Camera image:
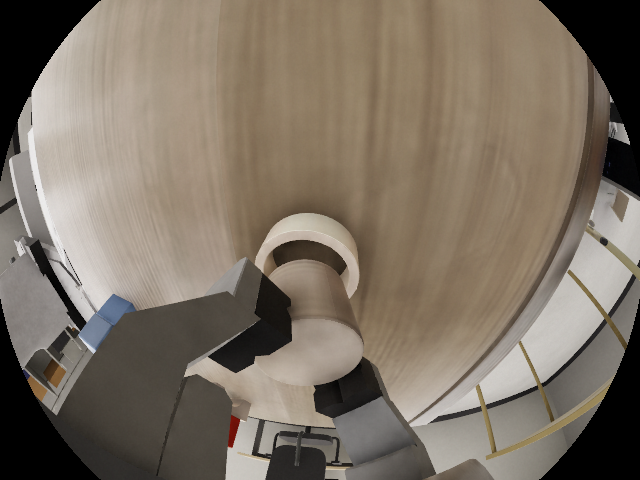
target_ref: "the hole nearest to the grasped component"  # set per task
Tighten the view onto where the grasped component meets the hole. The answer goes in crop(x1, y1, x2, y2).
crop(210, 200, 450, 440)
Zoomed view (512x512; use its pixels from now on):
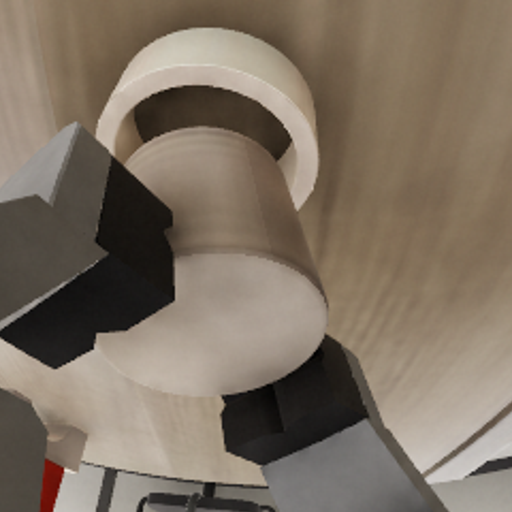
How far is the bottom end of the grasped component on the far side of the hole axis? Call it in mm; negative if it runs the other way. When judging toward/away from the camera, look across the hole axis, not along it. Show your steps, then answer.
Leading end at x=201, y=201, hole at x=203, y=165
Gap along the axis ≈ 7.2 mm
Pushed straight in, it lands at x=206, y=174
Its miss has a component of 8.0 px to the far side
Scale that way ≈ 4.2 px/mm
Offset = 8.0 / 4.2 = 1.9 mm
=> 1.9
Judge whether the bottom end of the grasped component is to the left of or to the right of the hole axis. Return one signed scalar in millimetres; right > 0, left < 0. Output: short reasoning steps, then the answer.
Leading end at x=201, y=201, hole at x=203, y=165
Gap along the axis ≈ 7.2 mm
Pushed straight in, it lands at x=206, y=174
Its miss has a component of 4.3 px right
Scale that way ≈ 5.62 px/mm
Offset = 4.3 / 5.62 = 0.8 mm
=> 0.8
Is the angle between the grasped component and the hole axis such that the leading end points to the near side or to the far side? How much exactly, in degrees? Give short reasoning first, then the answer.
If it were straight, the grasped component would be seen about 45° from end-on
It's seen about 36° from end-on
Its rear end leans 45 - 36 = 9° to the near side, so its leading end points to the far side
=> 9° to the far side
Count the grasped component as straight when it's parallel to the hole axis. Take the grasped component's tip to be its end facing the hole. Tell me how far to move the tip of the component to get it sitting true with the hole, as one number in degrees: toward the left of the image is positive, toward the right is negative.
-9°
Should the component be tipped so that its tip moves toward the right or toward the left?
Its tip should move toward the right.
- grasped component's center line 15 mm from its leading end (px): x=205, y=262
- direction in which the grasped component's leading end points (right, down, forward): [-0.10, -0.38, 0.92]
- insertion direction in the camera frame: [0.08, -0.50, 0.86]
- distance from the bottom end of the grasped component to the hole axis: 2.1 mm
